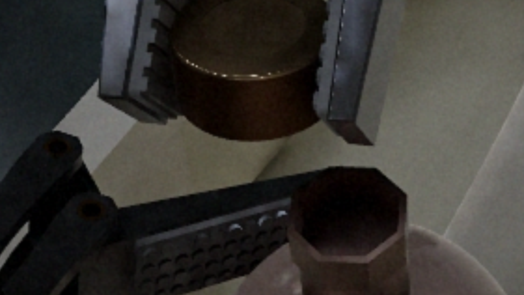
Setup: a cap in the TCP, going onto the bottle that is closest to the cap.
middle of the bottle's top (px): (347, 213)
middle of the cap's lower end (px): (259, 90)
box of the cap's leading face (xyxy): [176, 43, 340, 143]
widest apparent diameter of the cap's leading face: 164 px
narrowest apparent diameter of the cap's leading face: 100 px
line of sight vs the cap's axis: 52 degrees
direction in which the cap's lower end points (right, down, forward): [-0.02, 0.78, 0.62]
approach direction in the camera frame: [0.01, 0.67, 0.75]
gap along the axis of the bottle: 25.4 mm
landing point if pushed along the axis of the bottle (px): (274, 177)

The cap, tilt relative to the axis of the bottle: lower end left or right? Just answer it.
left

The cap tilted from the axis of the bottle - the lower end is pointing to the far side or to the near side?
near side

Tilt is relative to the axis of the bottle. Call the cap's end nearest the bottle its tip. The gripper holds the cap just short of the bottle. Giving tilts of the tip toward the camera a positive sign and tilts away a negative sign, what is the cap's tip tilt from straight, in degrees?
+10°

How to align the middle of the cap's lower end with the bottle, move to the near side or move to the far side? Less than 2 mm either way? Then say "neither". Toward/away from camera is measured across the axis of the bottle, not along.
near side

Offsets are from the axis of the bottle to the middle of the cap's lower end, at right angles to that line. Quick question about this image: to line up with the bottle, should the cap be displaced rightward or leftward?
It should be displaced rightward.

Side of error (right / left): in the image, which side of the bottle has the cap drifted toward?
Left
